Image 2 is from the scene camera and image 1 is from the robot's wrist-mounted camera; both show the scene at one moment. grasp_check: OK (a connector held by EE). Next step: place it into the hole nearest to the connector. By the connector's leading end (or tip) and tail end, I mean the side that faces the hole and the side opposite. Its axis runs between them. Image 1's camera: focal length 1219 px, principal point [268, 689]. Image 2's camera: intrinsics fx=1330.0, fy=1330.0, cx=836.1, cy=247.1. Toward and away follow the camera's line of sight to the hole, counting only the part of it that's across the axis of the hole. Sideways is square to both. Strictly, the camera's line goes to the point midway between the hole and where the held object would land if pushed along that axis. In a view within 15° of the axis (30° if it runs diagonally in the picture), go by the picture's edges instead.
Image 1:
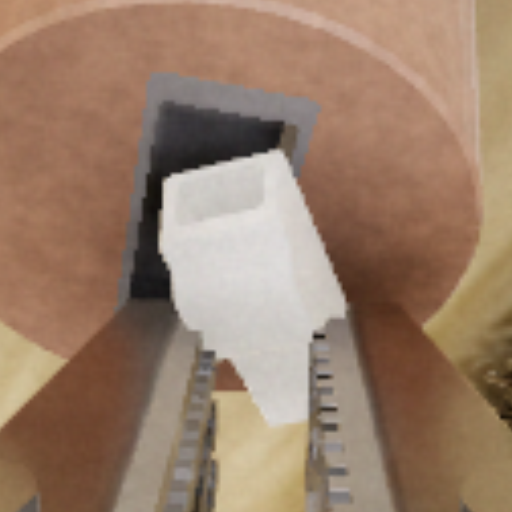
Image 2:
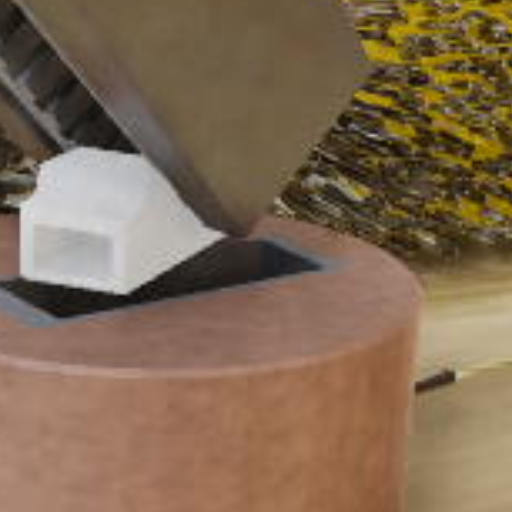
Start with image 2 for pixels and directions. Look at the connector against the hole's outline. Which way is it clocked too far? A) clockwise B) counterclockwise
B
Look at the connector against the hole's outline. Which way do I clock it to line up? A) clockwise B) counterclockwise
A
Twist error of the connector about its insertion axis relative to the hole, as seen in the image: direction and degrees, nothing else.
counterclockwise 30°
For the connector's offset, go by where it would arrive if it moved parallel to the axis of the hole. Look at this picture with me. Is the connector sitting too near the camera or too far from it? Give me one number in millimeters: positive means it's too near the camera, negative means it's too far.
-7 mm
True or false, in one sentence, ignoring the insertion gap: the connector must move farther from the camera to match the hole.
False, it must not move farther from the camera.
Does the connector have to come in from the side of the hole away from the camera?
Yes
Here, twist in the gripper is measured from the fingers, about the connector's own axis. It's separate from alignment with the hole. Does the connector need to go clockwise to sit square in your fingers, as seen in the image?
Yes
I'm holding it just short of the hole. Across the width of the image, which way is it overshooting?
To the left.
